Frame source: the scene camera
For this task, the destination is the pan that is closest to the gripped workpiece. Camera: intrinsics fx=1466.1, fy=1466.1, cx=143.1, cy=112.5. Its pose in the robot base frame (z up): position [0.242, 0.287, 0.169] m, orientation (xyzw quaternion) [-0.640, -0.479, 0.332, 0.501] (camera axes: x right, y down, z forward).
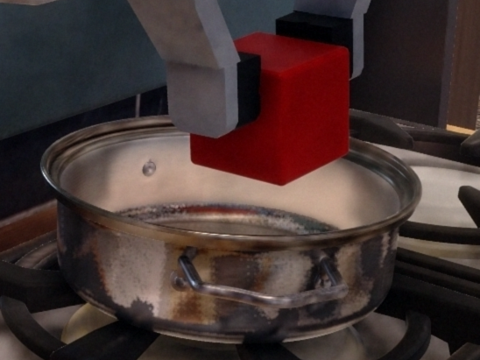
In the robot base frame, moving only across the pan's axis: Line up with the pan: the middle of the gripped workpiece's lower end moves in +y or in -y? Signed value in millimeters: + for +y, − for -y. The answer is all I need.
-7.1
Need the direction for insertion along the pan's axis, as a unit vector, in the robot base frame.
[0.00, 0.00, -1.00]
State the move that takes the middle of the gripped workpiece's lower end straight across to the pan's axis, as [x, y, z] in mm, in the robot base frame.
[-8.5, -7.1, 0.0]
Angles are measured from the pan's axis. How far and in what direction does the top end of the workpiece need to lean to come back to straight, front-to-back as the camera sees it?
2° away from the camera
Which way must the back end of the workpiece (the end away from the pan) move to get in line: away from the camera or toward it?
Away from the camera
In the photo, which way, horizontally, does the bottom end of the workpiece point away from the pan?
Right
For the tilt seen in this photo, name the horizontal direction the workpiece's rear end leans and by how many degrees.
Left, 5°
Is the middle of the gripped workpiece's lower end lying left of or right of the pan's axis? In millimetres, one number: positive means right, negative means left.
+9.9
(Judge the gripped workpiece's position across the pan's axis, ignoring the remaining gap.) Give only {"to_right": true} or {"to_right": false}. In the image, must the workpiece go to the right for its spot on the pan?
{"to_right": false}
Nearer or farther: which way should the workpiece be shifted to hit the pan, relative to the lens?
Farther
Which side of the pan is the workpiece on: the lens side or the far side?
the lens side
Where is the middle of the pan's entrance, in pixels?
[230, 168]
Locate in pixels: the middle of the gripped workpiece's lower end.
[269, 160]
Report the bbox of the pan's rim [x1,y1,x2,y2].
[48, 116, 415, 234]
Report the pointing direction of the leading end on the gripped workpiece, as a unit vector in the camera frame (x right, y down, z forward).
[0.04, 0.95, 0.31]
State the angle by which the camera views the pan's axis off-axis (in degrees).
72
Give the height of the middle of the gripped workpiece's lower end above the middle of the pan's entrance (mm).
4.7
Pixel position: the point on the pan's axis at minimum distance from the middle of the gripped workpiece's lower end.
[231, 151]
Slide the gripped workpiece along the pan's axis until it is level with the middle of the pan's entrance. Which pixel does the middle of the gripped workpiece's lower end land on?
[268, 177]
